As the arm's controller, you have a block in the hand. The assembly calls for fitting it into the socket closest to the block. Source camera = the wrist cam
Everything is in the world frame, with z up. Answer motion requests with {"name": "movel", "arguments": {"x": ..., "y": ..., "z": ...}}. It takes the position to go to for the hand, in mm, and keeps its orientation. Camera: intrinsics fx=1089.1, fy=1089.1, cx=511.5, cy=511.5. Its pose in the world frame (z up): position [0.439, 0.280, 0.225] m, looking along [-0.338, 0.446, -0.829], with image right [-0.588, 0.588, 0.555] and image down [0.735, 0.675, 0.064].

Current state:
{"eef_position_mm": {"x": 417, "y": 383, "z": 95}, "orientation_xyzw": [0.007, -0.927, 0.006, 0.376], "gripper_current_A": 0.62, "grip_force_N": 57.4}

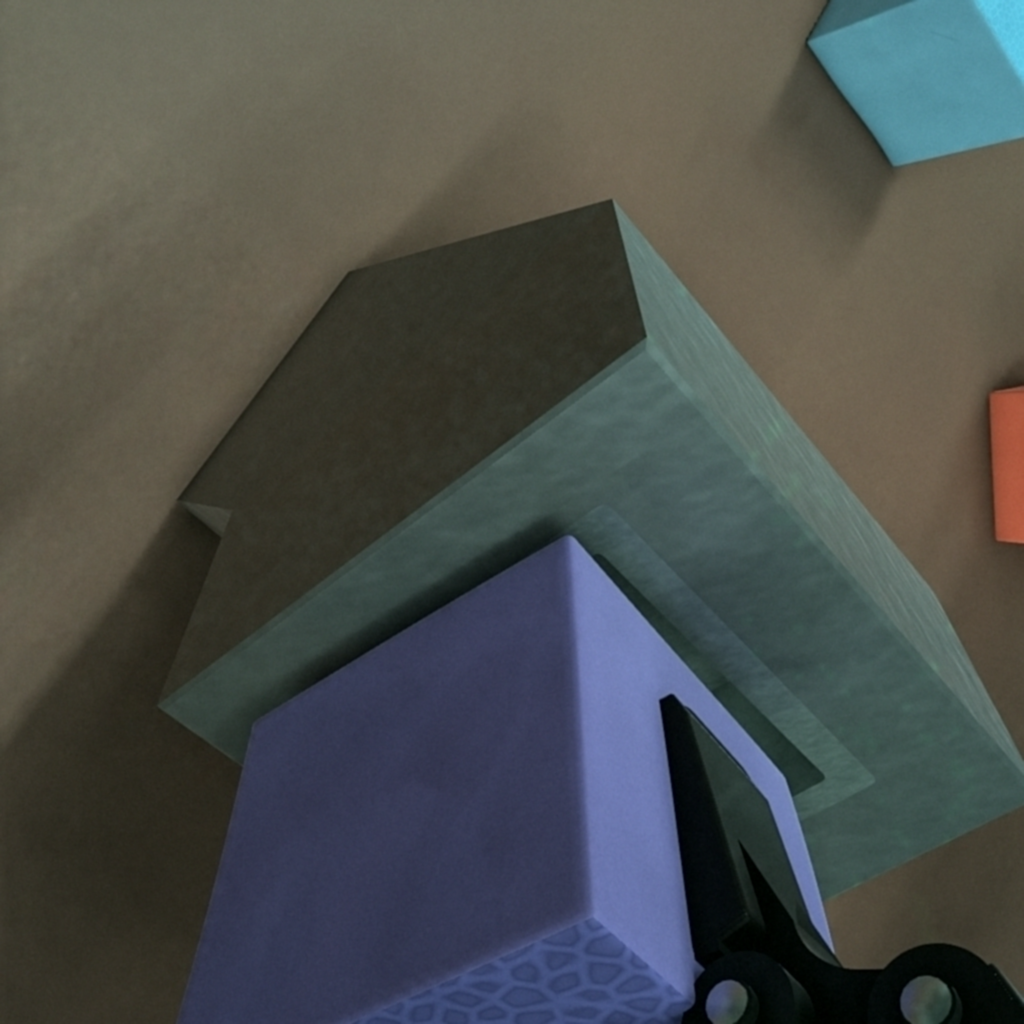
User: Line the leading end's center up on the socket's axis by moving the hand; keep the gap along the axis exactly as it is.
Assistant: {"name": "movel", "arguments": {"x": 417, "y": 396, "z": 95}}
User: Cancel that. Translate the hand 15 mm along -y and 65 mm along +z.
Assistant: {"name": "movel", "arguments": {"x": 417, "y": 368, "z": 160}}
